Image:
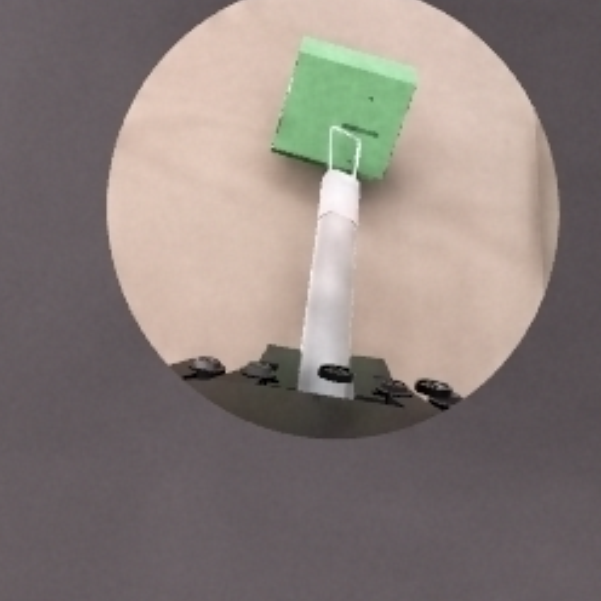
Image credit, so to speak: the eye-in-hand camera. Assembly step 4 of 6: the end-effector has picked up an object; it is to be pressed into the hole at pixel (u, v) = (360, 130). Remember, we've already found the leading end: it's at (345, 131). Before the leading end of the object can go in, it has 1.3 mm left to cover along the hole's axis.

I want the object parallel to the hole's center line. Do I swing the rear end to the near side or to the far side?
Near side
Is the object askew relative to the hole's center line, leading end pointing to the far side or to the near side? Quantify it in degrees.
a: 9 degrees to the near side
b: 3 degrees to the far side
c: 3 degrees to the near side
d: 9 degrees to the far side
a
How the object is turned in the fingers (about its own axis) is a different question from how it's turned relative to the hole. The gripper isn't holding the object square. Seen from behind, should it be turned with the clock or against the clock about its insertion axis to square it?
It should be turned against the clock.
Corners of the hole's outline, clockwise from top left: (342, 122), (379, 133), (378, 138), (340, 127)
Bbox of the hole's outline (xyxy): [340, 122, 379, 138]
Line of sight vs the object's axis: 36 degrees
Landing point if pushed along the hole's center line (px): (345, 130)
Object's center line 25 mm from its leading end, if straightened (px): (342, 166)
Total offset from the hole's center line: 5.1 mm
